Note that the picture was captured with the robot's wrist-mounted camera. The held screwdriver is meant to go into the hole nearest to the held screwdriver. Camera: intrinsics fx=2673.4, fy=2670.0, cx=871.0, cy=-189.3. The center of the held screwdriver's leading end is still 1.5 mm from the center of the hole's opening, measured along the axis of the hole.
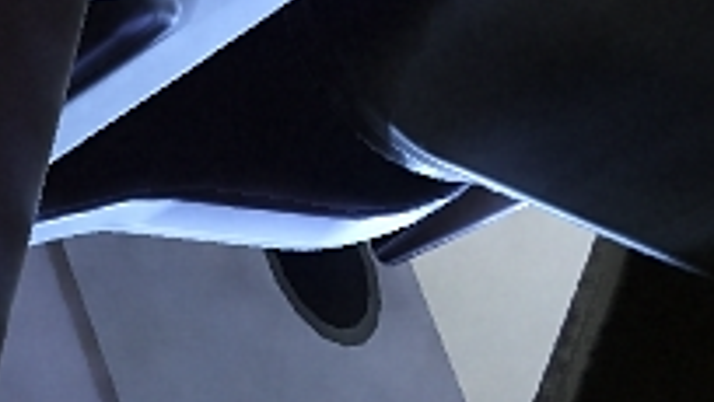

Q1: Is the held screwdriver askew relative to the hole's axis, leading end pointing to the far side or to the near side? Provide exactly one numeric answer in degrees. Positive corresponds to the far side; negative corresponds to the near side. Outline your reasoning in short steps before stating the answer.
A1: Leading end at (384, 250)
10 mm back along its center line: (516, 157)
If it were straight, that would be at (535, 171)
The difference has a component of 8.6 px to the near side
At about 8.01 px/mm, that's 8.6 / 8.01 = 1.1 mm
Its back end leans asin(1.1 / 10) = 6° that way, so its leading end points to the far side
=> 6
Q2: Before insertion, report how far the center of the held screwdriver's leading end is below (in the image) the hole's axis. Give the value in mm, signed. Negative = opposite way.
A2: 1.3
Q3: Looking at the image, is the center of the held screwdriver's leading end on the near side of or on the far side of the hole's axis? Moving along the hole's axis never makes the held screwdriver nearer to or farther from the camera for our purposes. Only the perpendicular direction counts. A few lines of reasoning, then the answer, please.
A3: Leading end at (384, 250), hole at (320, 256)
Gap along the axis ≈ 1.5 mm
Pushed straight in, it lands at (361, 262)
Its miss has a component of 33.9 px to the far side
Scale that way ≈ 9.32 px/mm
Offset = 33.9 / 9.32 = 3.6 mm
=> far side
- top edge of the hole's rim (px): (284, 186)
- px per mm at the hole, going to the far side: 9.5
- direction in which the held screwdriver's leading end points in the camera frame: [-0.76, 0.55, 0.35]
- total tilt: 9°
